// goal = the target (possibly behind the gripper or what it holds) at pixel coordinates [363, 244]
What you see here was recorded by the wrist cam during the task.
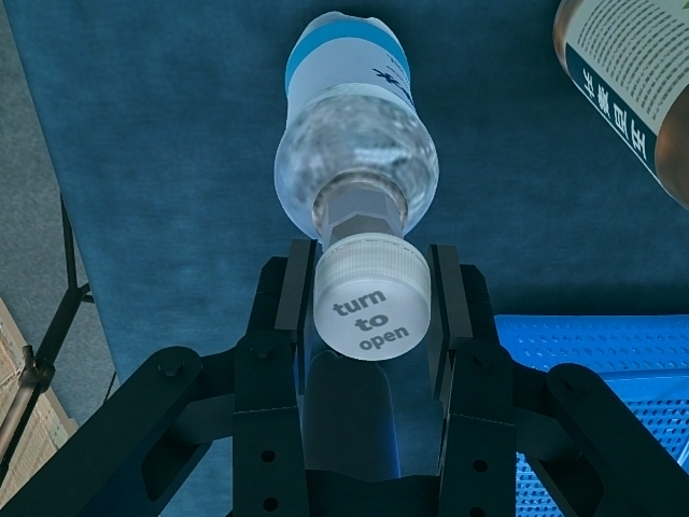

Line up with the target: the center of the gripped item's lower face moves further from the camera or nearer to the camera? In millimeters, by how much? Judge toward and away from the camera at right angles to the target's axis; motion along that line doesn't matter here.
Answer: Further, 8 mm
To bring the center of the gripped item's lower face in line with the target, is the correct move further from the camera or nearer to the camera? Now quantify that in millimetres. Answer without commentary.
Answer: Further, 8 mm
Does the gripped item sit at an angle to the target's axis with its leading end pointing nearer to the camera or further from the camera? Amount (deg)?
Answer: 0°
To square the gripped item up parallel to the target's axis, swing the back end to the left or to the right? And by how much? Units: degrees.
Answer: Right, 4°
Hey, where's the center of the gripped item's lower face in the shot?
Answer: (372, 279)
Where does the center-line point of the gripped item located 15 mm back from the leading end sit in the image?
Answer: (371, 316)
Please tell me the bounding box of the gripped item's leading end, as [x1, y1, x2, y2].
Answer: [314, 232, 430, 321]
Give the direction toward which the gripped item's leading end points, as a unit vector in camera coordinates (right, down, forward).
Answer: [0.04, -0.60, 0.80]
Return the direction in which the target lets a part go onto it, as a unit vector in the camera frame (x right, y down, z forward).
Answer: [-0.03, -0.59, 0.80]
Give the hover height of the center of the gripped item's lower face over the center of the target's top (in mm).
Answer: 28 mm
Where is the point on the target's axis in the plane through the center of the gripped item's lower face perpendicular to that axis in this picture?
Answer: (368, 303)
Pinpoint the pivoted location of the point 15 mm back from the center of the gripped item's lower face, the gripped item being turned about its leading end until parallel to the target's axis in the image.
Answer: (376, 316)
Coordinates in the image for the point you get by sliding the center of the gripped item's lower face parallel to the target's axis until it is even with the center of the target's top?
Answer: (366, 221)
